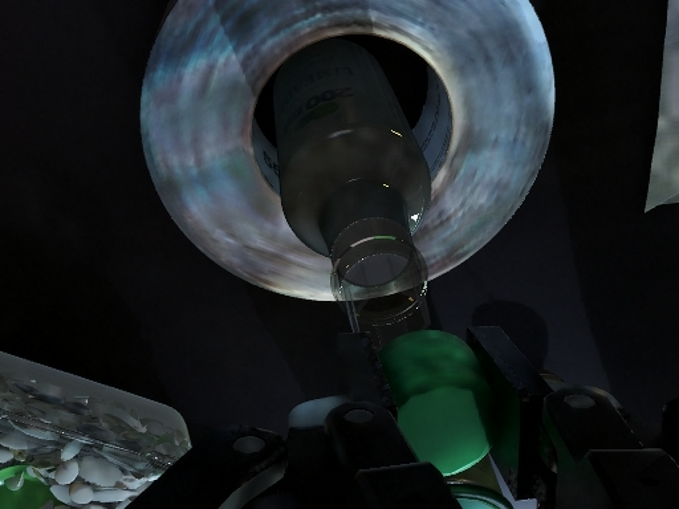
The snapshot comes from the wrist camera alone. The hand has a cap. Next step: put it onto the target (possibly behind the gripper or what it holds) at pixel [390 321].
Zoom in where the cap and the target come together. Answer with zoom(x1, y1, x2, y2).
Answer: zoom(260, 269, 500, 509)
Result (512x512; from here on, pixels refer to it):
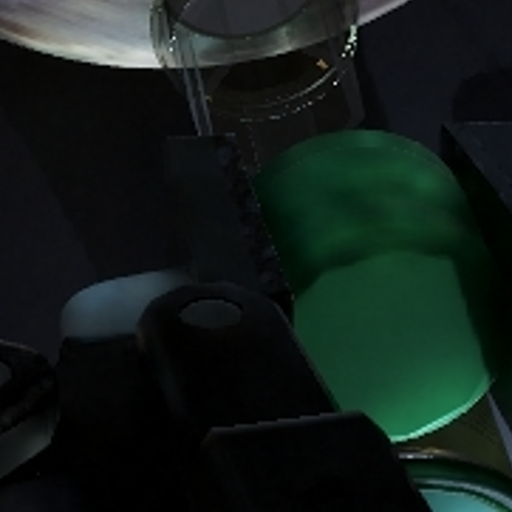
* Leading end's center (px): (345, 231)
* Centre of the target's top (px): (278, 111)
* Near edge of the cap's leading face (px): (318, 133)
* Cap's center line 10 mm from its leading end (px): (366, 291)
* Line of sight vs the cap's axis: 37.9 degrees
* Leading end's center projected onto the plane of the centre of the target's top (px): (311, 112)
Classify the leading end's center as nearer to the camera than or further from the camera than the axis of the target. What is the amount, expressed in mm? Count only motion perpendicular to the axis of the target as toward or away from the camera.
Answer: 1.5 mm further
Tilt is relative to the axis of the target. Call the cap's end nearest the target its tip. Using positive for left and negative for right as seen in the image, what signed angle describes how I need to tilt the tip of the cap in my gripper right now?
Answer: -1.6°
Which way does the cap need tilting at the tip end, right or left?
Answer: Right
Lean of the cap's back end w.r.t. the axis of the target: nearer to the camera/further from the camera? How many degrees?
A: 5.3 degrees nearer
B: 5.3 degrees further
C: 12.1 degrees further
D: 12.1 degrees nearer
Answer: A
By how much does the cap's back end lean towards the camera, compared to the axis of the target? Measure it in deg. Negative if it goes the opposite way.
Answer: 5.3
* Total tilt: 5.6 degrees
